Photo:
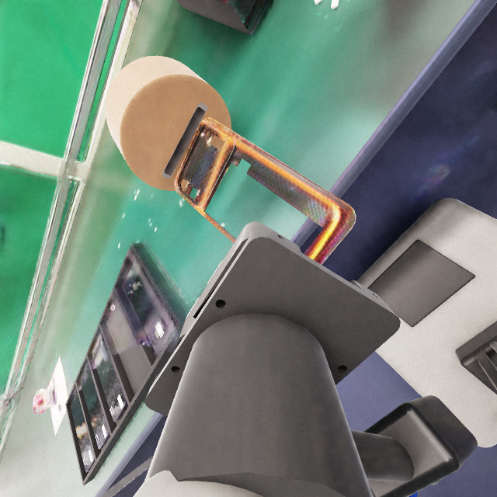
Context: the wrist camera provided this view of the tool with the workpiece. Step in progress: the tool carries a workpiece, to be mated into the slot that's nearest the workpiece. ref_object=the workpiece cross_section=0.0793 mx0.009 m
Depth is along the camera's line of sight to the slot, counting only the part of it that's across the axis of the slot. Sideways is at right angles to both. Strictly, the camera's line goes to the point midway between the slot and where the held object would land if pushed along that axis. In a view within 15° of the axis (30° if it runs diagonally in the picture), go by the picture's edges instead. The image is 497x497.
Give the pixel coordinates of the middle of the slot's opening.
(183, 143)
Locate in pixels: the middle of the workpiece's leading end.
(189, 153)
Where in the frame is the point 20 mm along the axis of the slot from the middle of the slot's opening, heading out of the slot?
(191, 153)
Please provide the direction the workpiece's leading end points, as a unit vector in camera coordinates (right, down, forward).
[-0.70, -0.62, 0.35]
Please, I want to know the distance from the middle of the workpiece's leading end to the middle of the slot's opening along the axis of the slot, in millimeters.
28.9
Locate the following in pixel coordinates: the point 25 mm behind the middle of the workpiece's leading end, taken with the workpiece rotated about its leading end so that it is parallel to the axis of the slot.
(200, 167)
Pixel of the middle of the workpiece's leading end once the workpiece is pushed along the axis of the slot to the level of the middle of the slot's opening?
(177, 139)
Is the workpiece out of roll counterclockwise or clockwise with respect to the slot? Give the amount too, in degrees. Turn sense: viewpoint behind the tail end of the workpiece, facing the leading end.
0.8° clockwise
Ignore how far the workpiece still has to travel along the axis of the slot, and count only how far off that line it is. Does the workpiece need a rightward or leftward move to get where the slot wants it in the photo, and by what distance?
Rightward, 1.8 mm
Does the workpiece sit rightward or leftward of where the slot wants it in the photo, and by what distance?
Leftward, 1.8 mm
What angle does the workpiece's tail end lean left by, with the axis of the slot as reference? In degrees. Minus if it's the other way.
-9.9
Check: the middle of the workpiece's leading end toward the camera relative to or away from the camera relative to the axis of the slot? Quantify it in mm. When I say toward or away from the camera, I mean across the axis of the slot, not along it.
7.8 mm toward
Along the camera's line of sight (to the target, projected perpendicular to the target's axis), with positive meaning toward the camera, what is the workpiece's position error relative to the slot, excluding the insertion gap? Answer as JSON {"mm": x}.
{"mm": 7.8}
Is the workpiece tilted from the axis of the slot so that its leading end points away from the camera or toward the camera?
Toward
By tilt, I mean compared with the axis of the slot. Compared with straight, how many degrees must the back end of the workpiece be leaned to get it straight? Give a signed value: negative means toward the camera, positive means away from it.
-6.1°
